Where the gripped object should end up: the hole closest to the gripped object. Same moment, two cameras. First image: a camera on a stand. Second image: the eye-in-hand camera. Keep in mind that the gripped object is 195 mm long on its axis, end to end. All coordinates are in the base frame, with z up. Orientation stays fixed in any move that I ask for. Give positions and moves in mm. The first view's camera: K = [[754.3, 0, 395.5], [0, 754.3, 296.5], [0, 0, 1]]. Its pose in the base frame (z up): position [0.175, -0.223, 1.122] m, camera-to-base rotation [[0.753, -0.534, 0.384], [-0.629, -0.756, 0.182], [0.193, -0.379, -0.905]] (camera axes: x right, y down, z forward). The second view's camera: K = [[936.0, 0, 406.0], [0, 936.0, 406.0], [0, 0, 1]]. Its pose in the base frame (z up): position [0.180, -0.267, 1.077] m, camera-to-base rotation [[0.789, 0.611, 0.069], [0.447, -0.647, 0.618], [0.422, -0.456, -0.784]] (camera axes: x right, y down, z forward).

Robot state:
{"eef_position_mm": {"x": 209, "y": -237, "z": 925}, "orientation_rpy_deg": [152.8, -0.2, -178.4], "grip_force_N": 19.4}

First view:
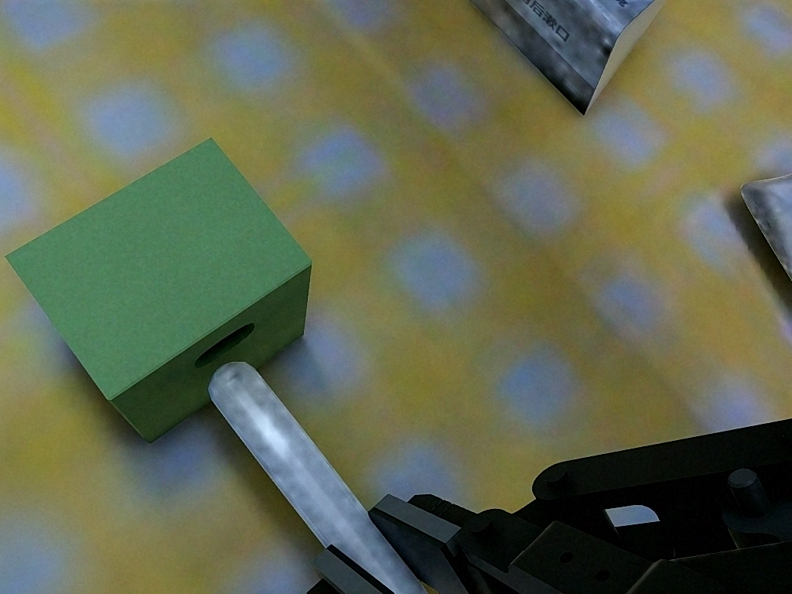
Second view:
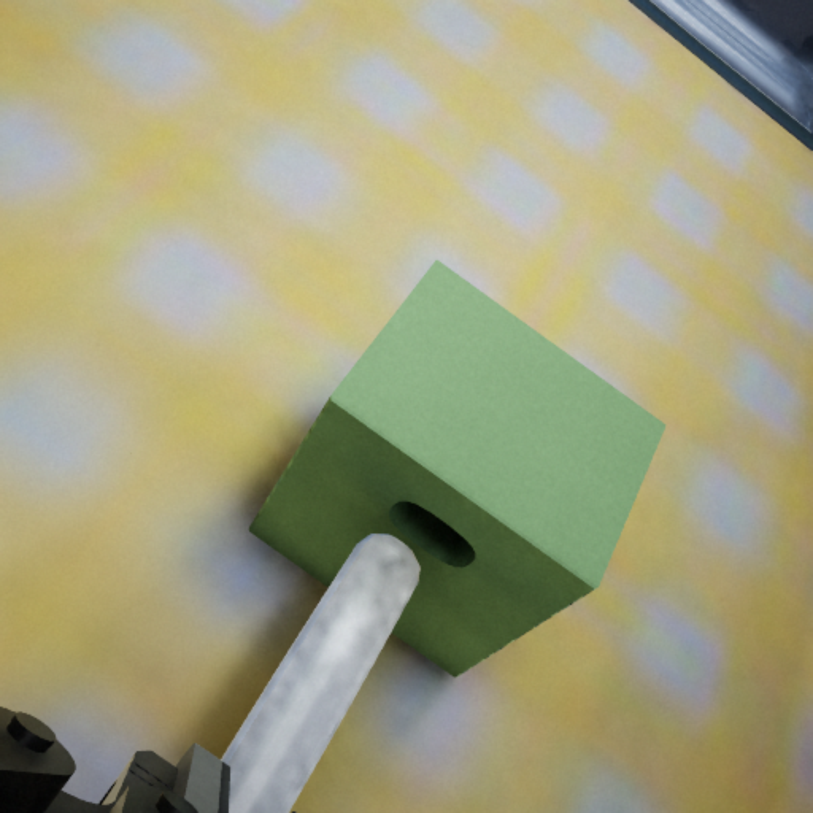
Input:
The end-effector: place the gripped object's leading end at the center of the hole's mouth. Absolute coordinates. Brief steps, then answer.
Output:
Now at {"x": 209, "y": -237, "z": 925}
Move by {"x": 4, "y": 3, "z": 4}
x: 209 + 4 = 213
y: -237 + 3 = -234
z: 925 + 4 = 929
=> {"x": 213, "y": -234, "z": 929}
